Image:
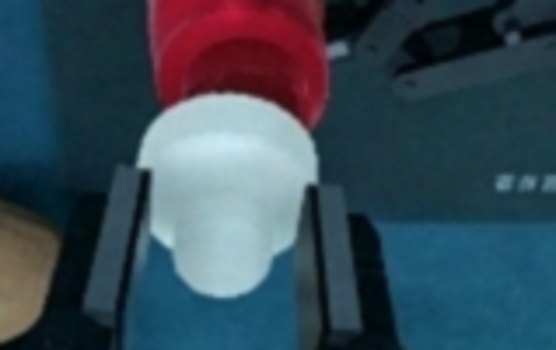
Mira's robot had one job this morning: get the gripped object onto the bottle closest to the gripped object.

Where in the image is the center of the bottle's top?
(246, 120)
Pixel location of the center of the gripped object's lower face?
(228, 162)
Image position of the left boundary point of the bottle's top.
(180, 124)
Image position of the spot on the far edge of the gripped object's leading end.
(232, 224)
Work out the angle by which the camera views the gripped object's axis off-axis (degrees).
42.2
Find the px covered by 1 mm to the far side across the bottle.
3.5
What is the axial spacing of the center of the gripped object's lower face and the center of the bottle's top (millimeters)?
12
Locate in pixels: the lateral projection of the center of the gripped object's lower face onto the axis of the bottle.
(248, 151)
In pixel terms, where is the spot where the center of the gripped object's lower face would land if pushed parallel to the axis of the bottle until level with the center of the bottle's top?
(226, 130)
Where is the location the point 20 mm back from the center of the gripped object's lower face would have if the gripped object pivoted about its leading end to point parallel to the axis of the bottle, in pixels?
(231, 226)
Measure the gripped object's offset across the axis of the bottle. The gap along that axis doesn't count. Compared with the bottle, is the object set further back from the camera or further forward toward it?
Further back
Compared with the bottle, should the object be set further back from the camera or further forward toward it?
Further forward
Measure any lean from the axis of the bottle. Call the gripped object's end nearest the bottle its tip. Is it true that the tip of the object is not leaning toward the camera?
No
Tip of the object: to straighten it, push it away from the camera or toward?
Away
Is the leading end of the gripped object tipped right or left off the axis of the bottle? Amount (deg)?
4.1 degrees right
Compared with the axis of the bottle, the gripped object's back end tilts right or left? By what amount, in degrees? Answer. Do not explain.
4.1 degrees left
